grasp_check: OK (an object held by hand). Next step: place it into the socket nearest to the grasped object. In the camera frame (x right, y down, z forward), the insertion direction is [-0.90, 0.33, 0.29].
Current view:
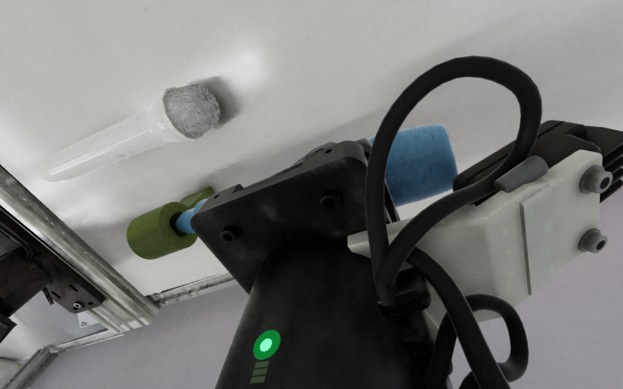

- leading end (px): (183,223)
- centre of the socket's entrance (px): (180,224)
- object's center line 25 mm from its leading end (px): (200,218)
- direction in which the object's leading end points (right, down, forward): [-0.86, 0.21, 0.47]
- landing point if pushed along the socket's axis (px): (180,224)
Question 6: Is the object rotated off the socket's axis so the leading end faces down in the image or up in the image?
up
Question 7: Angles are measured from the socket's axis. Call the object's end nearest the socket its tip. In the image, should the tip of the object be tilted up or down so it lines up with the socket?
down
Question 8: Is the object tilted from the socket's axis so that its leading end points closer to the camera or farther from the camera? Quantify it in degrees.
12.2° farther
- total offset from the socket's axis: 0.1 mm
